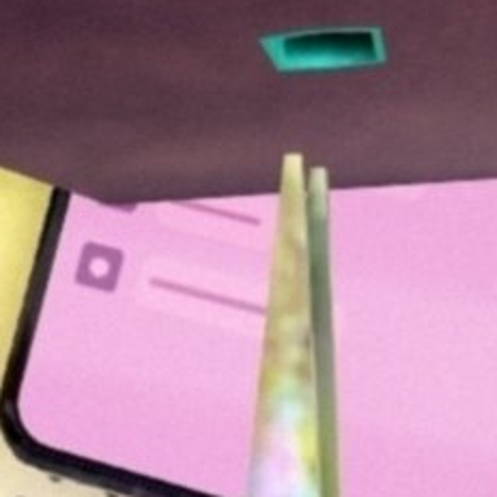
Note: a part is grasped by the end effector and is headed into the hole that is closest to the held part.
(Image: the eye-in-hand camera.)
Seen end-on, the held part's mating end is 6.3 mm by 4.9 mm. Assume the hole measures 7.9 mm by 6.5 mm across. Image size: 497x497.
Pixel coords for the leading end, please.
(306,160)
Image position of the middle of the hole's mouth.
(325,50)
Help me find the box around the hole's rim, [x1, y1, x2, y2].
[269, 31, 377, 67]
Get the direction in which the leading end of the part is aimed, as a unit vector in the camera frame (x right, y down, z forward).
[0.04, -1.00, 0.07]
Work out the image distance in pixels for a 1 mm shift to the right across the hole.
15.1
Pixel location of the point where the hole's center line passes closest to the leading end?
(330,133)
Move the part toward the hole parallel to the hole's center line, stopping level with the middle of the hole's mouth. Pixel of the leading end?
(303,88)
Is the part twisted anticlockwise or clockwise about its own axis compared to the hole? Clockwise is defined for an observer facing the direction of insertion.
anticlockwise
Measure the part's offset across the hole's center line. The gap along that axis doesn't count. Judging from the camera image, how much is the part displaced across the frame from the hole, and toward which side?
2 mm toward the left
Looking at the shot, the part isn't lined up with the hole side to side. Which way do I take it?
Right
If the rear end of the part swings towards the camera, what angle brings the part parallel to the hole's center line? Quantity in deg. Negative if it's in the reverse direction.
-1
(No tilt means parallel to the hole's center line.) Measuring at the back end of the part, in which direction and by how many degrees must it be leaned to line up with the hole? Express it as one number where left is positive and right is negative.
-5°
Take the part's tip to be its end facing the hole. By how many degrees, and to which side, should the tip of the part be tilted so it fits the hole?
5° to the left
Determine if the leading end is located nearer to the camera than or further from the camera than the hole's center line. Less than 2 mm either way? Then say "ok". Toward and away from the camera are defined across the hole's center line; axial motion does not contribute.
further
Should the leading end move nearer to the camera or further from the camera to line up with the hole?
nearer
